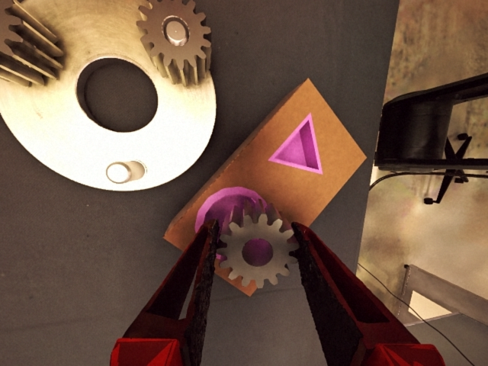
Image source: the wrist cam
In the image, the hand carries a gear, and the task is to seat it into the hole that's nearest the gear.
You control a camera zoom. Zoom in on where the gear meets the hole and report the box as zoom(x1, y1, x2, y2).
zoom(170, 160, 320, 310)
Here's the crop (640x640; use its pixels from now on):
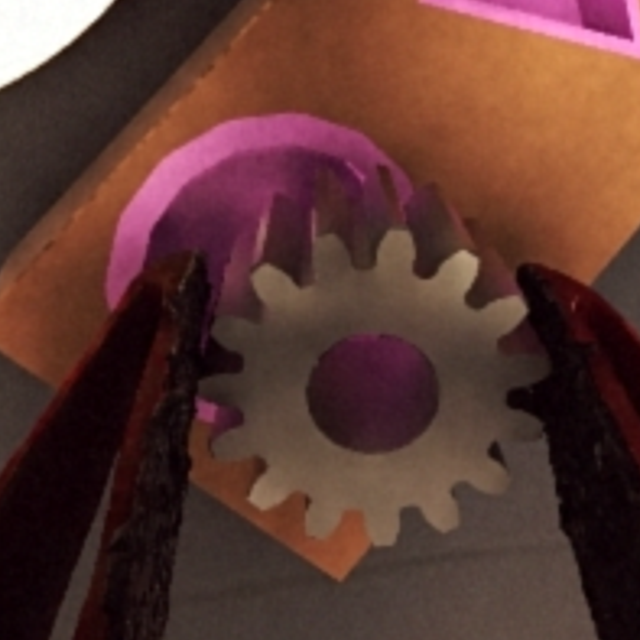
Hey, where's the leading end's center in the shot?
[361, 295]
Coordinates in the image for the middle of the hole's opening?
[277, 275]
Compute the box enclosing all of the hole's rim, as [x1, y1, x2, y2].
[139, 145, 401, 399]
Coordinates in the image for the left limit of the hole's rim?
[139, 288]
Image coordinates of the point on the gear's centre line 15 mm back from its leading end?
[367, 347]
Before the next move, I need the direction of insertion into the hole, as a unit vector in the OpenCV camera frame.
[-0.24, -0.13, 0.96]
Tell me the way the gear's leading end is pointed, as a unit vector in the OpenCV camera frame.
[0.01, -0.18, 0.98]
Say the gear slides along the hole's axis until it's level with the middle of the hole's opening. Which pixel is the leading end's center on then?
[333, 258]
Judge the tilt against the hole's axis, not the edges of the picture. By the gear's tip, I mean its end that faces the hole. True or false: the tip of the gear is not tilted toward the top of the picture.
False
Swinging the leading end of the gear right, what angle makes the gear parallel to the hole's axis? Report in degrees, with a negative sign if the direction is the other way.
-14.2
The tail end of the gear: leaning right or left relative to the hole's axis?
left
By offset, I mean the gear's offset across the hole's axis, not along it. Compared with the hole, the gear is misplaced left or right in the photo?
Right
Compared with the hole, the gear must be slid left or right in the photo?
Left
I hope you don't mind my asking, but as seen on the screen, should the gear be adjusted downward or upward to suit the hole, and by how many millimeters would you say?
Downward, 2 mm
